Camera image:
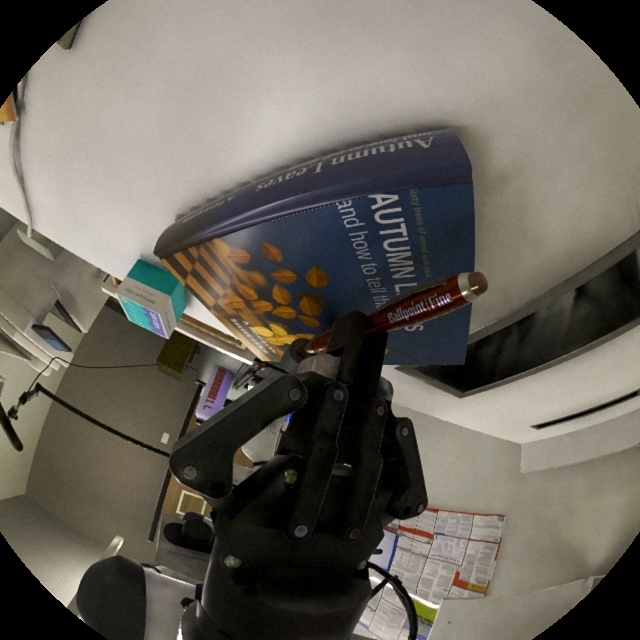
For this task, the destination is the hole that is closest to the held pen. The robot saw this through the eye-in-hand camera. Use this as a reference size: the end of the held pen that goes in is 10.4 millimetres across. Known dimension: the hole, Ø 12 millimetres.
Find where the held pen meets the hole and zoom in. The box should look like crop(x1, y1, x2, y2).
crop(240, 300, 340, 400)
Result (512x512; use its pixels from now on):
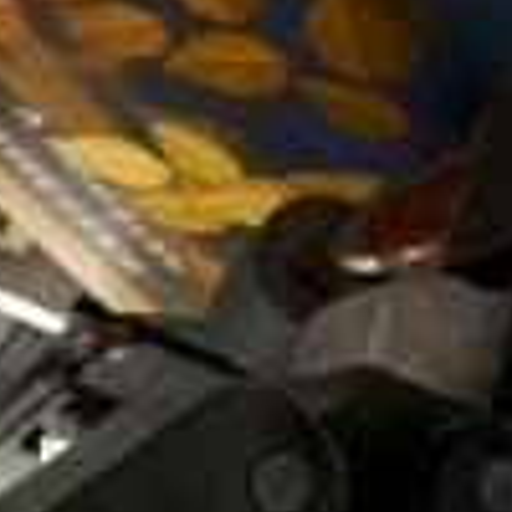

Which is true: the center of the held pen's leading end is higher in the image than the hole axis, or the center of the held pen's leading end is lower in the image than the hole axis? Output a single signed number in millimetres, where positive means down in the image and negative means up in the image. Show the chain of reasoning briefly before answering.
Leading end at (344, 253), hole at (327, 263)
Gap along the axis ≈ 2.1 mm
Pushed straight in, it lands at (339, 258)
Its miss has a component of 6.9 px up in the image
Scale that way ≈ 6.51 px/mm
Offset = 6.9 / 6.51 = 1.1 mm
So: -1.1

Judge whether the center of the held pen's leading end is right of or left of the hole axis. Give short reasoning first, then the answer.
Leading end at (344, 253), hole at (327, 263)
Gap along the axis ≈ 2.1 mm
Pushed straight in, it lands at (339, 258)
Its miss has a component of 11.9 px right
Scale that way ≈ 6.71 px/mm
Offset = 11.9 / 6.71 = 1.8 mm
So: Right

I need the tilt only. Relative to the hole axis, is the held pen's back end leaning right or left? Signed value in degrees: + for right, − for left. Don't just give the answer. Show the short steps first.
Leading end at (344, 253)
20 mm back along its center line: (412, 227)
If it were straight, that would be at (396, 199)
The difference has a component of 17.4 px right
At about 7.3 px/mm, that's 17.4 / 7.3 = 2.4 mm
Its back end leans asin(2.4 / 20) = 7° that way, so its leading end points left
So: 7

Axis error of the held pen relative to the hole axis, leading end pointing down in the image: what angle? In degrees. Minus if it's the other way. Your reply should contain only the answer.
-10

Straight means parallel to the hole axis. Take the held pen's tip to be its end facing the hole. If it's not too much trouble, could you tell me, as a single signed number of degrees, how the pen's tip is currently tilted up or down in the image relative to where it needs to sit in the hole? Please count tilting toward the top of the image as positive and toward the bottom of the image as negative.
+10°

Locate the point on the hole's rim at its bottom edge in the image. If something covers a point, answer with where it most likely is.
(326, 302)

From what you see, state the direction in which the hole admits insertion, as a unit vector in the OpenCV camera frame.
[-0.38, 0.44, 0.81]

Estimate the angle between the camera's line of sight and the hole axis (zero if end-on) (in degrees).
28

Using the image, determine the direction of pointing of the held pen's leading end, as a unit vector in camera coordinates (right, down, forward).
[-0.48, 0.26, 0.84]
